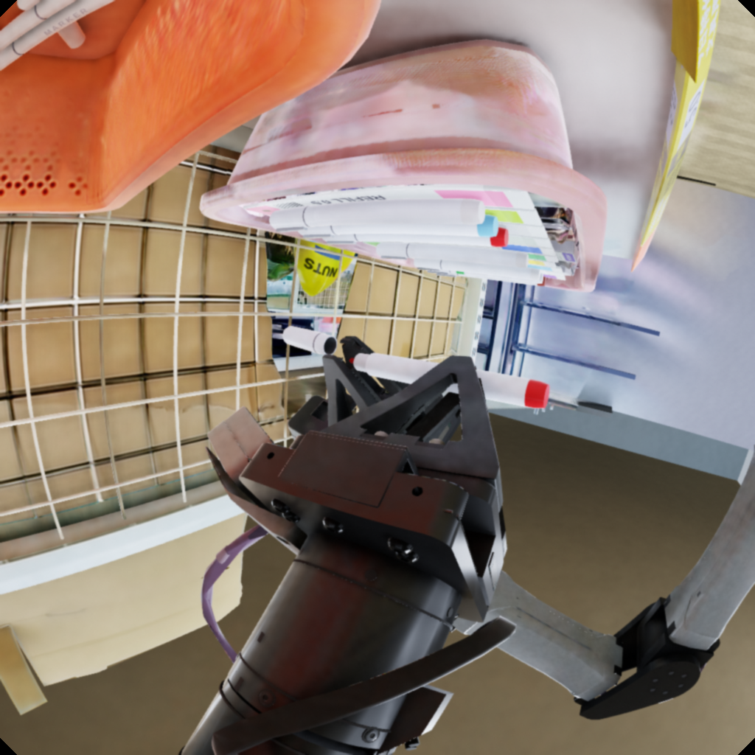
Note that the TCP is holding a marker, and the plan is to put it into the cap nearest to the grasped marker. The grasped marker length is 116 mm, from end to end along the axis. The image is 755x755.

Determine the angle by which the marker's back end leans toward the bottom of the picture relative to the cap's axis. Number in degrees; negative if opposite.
-5
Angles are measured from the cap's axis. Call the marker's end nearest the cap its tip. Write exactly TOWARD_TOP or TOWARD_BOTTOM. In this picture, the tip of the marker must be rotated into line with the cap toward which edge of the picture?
TOWARD_TOP
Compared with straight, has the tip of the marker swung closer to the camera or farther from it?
farther
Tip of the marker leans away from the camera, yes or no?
Yes
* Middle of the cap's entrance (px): [330, 345]
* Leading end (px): [349, 360]
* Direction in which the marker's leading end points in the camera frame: [-0.78, -0.16, 0.61]
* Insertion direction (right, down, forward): [-0.79, -0.25, 0.55]
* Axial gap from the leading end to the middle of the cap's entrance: 20.2 mm
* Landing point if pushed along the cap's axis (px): [326, 353]
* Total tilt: 6 deg
